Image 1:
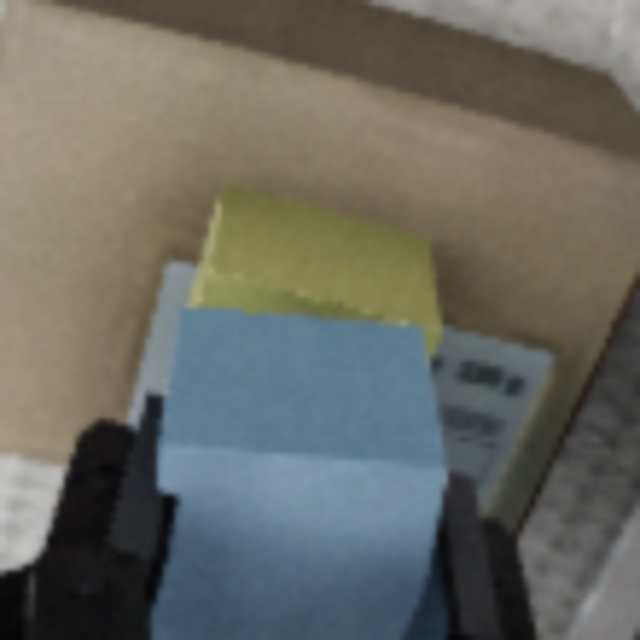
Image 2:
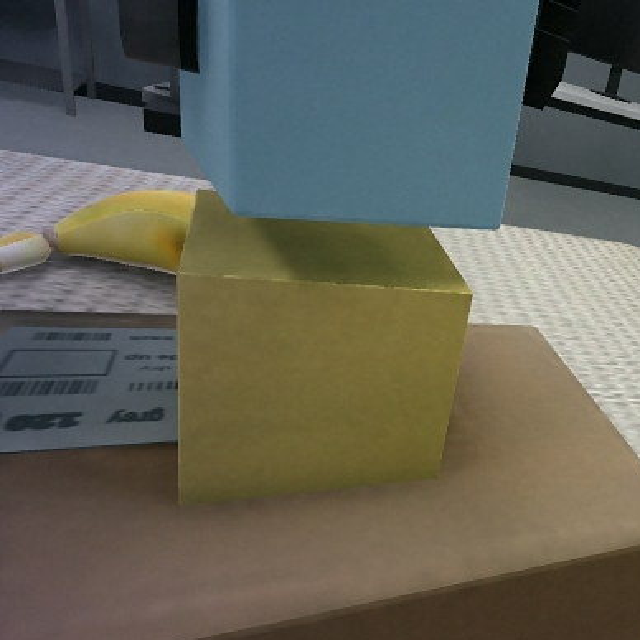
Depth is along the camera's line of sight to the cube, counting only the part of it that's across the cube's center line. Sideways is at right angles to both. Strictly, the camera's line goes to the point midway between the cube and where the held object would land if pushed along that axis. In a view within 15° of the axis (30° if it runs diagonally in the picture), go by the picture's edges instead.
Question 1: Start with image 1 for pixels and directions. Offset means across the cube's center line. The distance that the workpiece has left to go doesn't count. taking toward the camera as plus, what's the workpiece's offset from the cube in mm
+2.2 mm
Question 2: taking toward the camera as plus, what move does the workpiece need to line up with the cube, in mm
-2.2 mm
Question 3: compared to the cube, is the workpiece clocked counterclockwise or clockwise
counterclockwise
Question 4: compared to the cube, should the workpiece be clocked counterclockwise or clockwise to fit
clockwise
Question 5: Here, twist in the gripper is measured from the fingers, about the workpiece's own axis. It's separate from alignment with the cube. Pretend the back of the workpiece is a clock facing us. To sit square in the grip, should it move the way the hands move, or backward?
It should move the way the hands move, 11°.
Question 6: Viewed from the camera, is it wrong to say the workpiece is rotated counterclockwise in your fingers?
No
